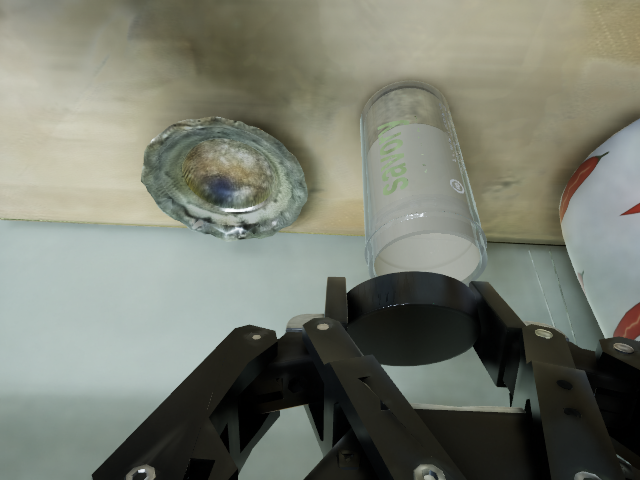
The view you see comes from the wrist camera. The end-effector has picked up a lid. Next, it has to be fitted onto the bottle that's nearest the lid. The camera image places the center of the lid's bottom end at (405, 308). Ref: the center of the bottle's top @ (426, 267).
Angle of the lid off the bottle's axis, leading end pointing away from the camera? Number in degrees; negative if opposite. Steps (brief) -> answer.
Leading end at (405, 308)
10 mm back along its center line: (408, 332)
If it were straight, that would be at (408, 332)
The difference has a component of 0.1 px away from the camera
At about 1.28 px/mm, that's 0.1 / 1.28 = 0.1 mm
Its tail end leans asin(0.1 / 10) = 1° that way, so its leading end points toward the camera
=> -1

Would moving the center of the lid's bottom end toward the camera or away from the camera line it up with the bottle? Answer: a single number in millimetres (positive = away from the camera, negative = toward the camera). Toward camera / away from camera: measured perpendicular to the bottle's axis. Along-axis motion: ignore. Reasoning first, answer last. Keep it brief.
Leading end at (405, 308), bottle at (426, 267)
Gap along the axis ≈ 15.4 mm
Pushed straight on, it lands at (402, 275)
Its miss has a component of 5.1 px away from the camera
Scale that way ≈ 1.44 px/mm
Offset = 5.1 / 1.44 = 3.5 mm
=> -3.5

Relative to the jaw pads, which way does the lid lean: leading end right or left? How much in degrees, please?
0°

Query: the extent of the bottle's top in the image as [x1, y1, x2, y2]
[367, 229, 488, 298]

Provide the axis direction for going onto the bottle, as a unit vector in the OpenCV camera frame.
[0.03, -0.77, 0.64]

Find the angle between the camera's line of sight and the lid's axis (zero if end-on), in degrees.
61°

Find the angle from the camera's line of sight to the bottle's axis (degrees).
55°

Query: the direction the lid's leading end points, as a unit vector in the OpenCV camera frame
[0.03, -0.78, 0.63]

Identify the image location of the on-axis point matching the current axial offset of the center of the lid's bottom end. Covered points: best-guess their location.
(431, 301)
